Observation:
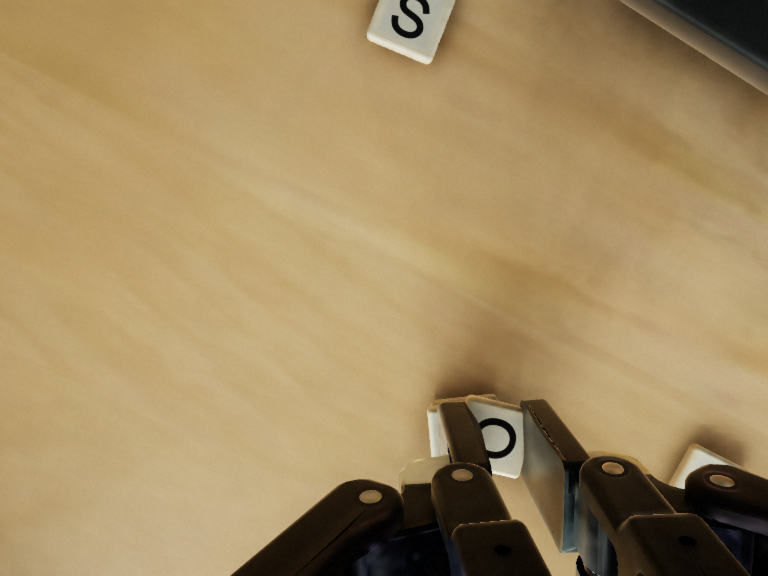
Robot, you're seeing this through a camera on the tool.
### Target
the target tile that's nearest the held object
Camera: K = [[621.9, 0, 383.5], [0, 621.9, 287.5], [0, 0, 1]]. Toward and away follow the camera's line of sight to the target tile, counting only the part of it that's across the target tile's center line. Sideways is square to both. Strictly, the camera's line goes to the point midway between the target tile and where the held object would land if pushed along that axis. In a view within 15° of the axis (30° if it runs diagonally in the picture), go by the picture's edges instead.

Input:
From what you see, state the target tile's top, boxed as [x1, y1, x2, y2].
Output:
[427, 402, 502, 476]
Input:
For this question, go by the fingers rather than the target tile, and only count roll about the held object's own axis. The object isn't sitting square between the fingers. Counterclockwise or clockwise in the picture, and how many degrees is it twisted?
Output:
Clockwise, 16°
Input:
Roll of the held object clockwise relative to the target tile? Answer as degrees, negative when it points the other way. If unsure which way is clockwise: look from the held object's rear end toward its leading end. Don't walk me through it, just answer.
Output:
20
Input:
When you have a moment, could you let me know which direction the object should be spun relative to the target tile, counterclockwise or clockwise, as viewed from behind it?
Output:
Counterclockwise
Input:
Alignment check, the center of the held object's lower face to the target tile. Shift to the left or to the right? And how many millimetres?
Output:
6.8 mm left
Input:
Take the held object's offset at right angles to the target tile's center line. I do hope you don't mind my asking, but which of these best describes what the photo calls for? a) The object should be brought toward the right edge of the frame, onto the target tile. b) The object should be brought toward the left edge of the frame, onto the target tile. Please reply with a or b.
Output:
b
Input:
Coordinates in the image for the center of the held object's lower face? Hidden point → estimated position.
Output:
(491, 434)
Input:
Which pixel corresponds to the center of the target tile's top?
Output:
(465, 439)
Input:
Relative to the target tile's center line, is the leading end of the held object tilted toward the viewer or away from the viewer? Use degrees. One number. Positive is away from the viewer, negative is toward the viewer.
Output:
1
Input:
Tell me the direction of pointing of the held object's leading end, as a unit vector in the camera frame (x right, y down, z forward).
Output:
[-0.03, -0.06, 1.00]
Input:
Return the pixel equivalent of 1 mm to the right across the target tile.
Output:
3.7
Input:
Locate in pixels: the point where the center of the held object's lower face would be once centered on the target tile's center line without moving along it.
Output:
(466, 442)
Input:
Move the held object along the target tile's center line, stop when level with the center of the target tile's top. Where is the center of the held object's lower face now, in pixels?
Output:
(489, 431)
